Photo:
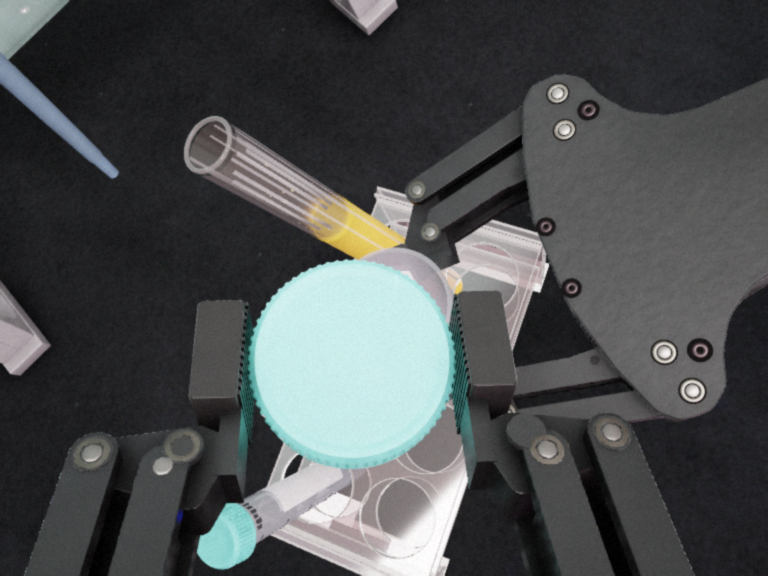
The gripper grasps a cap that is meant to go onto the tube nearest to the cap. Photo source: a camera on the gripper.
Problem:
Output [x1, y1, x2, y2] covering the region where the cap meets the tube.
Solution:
[210, 126, 660, 576]
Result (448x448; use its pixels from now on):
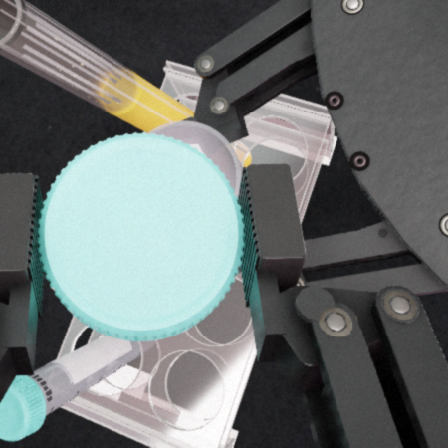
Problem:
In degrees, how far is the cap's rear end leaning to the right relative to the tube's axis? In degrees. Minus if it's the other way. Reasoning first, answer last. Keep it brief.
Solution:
Leading end at (141, 241)
10 mm back along its center line: (141, 234)
If it were straight, that would be at (127, 233)
The difference has a component of 14.0 px to the right
At about 5.96 px/mm, that's 14.0 / 5.96 = 2.3 mm
Its rear end leans asin(2.3 / 10) = 13° that way, so its leading end points to the left
Answer: 13
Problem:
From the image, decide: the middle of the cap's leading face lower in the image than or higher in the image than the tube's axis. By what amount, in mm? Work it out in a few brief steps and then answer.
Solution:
Leading end at (141, 241), tube at (180, 178)
Gap along the axis ≈ 36.7 mm
Pushed straight on, it lands at (178, 262)
Its miss has a component of 83.1 px toward the bottom of the picture
Scale that way ≈ 4.34 px/mm
Offset = 83.1 / 4.34 = 19.1 mm
Answer: lower, 19.1 mm
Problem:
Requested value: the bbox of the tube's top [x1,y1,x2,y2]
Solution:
[122, 121, 240, 239]
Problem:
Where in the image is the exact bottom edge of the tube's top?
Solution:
(181, 239)
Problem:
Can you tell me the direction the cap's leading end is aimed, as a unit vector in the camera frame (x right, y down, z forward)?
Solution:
[-0.05, 0.23, 0.97]
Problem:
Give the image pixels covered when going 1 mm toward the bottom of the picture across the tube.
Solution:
4.2
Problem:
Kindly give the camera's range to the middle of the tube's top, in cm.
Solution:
16.7 cm
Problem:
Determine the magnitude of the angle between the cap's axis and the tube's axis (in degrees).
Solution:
14°
